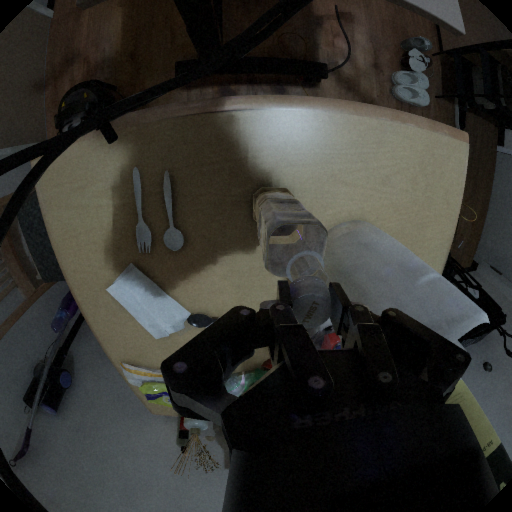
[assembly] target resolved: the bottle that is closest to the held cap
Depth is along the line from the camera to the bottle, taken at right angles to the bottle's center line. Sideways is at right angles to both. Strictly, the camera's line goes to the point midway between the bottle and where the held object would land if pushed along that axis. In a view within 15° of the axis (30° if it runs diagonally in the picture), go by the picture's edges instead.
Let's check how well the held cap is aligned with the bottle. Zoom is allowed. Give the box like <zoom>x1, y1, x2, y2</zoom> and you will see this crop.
<zoom>260, 240, 360, 340</zoom>
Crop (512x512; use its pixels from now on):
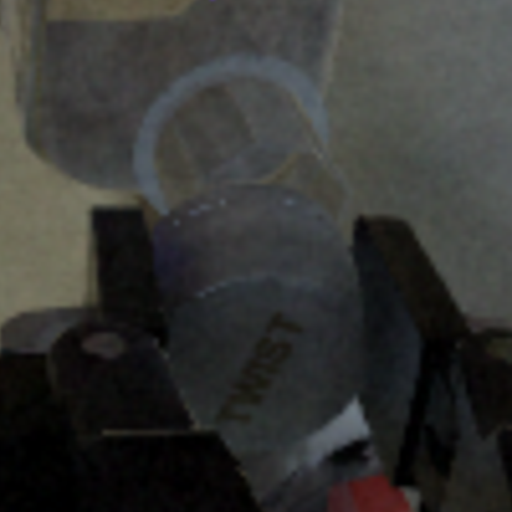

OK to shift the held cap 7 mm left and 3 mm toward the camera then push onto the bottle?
No. That move goes the wrong way. Swing the held cap's rear end 6° right and 6° away from the camera, pivoting on its leading end. Move the held cap 7 mm right and 3 mm toward the camera. Then slide it straight on.

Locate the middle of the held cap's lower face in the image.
(241, 279)

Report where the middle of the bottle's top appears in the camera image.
(268, 217)

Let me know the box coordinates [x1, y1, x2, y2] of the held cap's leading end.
[131, 183, 351, 366]

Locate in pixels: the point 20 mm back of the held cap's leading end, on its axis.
(259, 365)

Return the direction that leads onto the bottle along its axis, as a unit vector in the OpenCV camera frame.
[-0.08, -0.46, 0.88]

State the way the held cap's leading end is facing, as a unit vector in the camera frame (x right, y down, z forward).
[0.07, -0.42, 0.91]

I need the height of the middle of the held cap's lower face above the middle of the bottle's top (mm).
6 mm

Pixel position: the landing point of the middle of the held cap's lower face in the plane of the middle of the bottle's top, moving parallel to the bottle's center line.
(231, 253)

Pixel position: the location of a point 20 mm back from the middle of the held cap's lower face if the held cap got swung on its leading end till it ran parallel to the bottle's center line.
(280, 370)

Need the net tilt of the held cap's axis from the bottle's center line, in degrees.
9°
